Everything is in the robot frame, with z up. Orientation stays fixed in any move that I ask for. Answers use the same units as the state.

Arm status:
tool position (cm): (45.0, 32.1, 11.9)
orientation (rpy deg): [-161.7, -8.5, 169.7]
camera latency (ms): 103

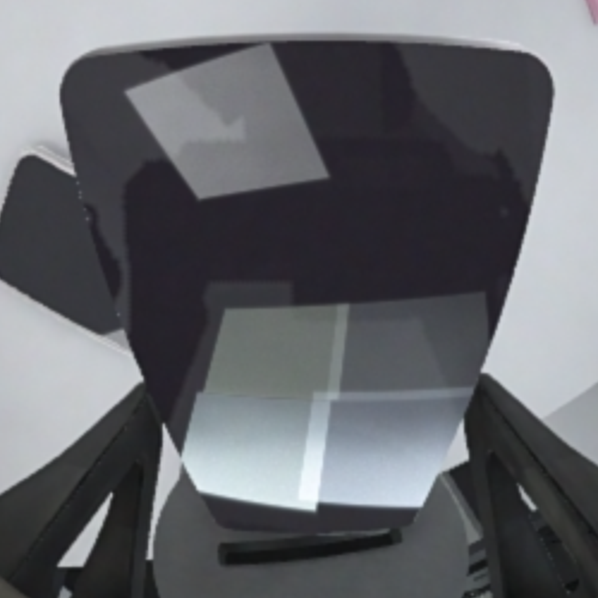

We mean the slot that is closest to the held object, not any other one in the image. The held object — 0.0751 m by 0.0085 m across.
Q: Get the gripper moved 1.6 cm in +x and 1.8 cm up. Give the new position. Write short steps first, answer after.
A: Now at (45.0, 32.1, 11.9)
Move by (1.6, 0.0, 1.8)
x: 45.0 + 1.6 = 46.6
y: 32.1 + 0.0 = 32.1
z: 11.9 + 1.8 = 13.7
Final answer: (46.6, 32.1, 13.7)
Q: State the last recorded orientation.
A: [-161.7, -8.5, 169.7]
